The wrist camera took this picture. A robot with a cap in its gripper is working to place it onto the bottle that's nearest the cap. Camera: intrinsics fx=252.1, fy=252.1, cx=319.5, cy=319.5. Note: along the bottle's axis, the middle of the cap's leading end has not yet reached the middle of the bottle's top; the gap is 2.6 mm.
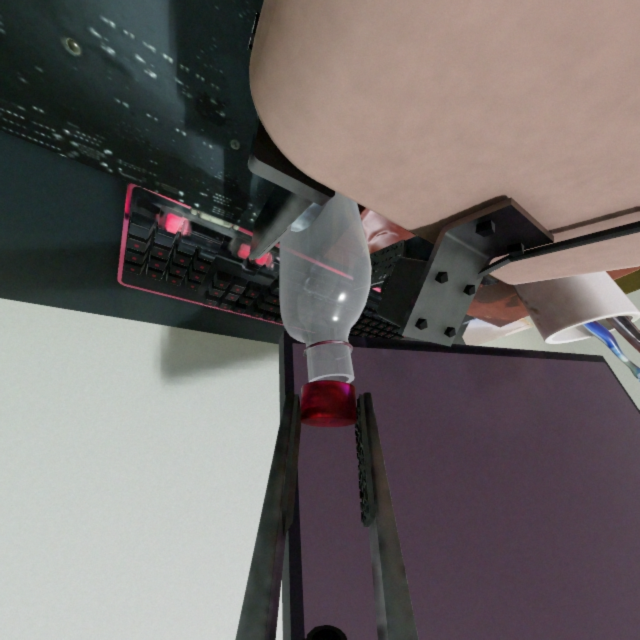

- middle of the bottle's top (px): [331, 381]
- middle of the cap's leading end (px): [328, 388]
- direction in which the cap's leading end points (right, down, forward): [0.01, -0.85, 0.52]
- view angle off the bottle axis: 74 degrees
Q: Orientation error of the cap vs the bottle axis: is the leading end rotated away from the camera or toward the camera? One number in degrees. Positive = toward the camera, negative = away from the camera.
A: -2
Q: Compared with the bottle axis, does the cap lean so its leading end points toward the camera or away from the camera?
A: away
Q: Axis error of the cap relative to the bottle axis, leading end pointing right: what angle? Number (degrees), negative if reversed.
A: 6
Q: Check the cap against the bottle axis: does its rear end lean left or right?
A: left
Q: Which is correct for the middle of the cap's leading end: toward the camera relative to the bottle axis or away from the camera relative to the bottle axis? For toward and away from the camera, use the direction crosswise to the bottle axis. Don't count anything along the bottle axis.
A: away
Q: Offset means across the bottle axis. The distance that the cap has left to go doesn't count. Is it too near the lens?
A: No
